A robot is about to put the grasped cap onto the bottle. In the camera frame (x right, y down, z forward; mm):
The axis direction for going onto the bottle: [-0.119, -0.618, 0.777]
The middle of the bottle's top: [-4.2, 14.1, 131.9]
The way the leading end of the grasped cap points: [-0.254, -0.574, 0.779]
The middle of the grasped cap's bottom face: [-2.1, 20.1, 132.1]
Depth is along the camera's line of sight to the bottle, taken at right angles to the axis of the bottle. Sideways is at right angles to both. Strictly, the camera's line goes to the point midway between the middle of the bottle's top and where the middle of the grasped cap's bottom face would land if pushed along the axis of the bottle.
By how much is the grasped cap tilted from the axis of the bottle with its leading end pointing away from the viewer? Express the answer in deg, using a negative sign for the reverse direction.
1.4

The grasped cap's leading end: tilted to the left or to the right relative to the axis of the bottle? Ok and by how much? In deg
Left, 8.0 degrees

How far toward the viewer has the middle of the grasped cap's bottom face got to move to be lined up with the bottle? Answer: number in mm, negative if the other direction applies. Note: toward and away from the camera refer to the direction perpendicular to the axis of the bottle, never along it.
4.9

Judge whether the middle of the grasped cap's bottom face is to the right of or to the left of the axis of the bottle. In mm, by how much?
Right, 1.2 mm
